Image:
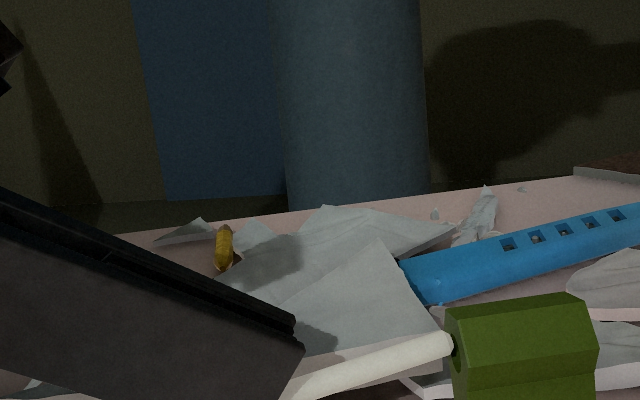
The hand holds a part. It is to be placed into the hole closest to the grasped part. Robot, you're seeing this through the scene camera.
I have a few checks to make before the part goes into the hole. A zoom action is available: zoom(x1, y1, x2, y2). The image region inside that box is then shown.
zoom(340, 240, 500, 400)
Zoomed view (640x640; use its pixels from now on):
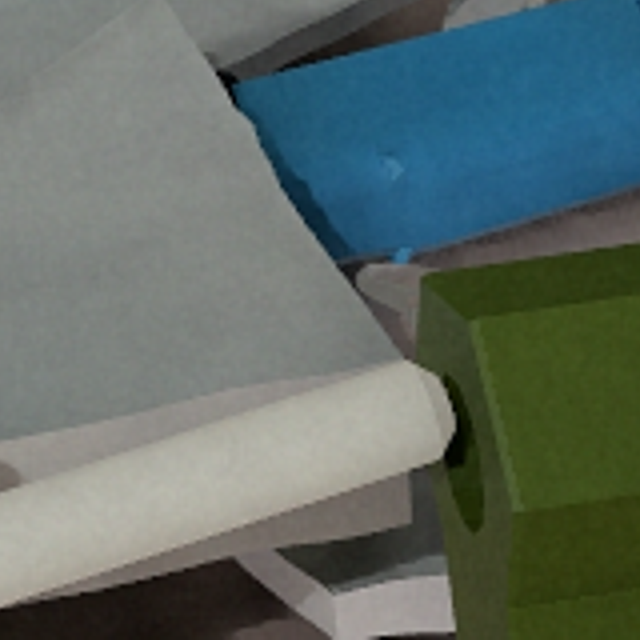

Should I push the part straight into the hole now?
Not yet. Swing the part's tail end 9° up in the image, pivoting on its leading end. Shift the part 3.5 mm down in the image. Then slide it straight in.
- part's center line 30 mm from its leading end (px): (25, 540)
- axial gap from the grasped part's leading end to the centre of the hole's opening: 0.6 mm
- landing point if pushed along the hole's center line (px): (452, 401)
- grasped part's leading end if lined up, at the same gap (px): (452, 455)
